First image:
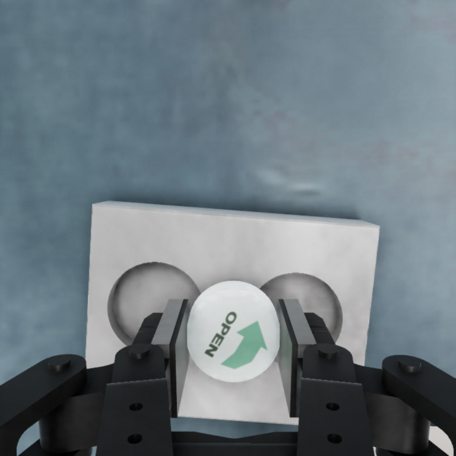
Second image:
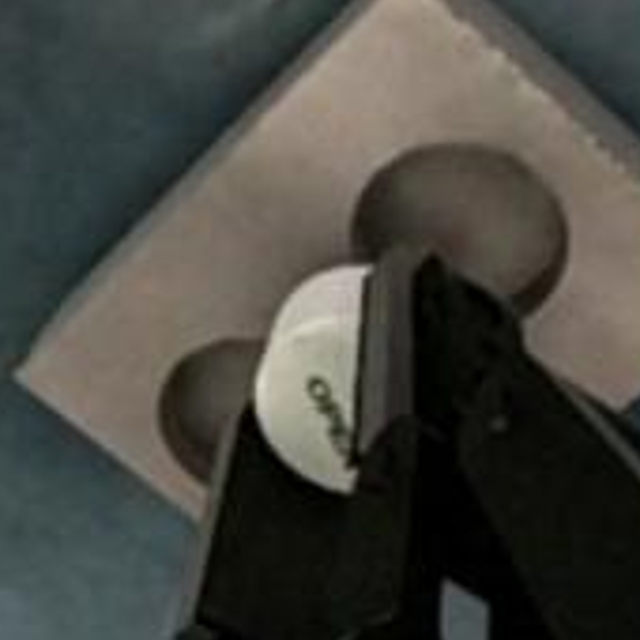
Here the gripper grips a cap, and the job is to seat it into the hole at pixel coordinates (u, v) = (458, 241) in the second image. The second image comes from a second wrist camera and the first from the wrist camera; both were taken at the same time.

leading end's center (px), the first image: (233, 324)
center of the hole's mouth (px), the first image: (294, 319)
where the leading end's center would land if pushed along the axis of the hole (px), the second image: (373, 333)
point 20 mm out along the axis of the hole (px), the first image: (304, 338)
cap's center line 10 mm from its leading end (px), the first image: (233, 333)
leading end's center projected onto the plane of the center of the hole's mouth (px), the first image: (233, 320)
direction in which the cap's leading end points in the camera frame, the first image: [0.01, -0.09, 1.00]
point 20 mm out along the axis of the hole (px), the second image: (454, 317)
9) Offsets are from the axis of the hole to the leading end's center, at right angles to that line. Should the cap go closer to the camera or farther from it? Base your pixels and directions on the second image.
Closer
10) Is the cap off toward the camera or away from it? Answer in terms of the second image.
away
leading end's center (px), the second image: (369, 351)
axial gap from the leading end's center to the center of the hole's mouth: 5 mm
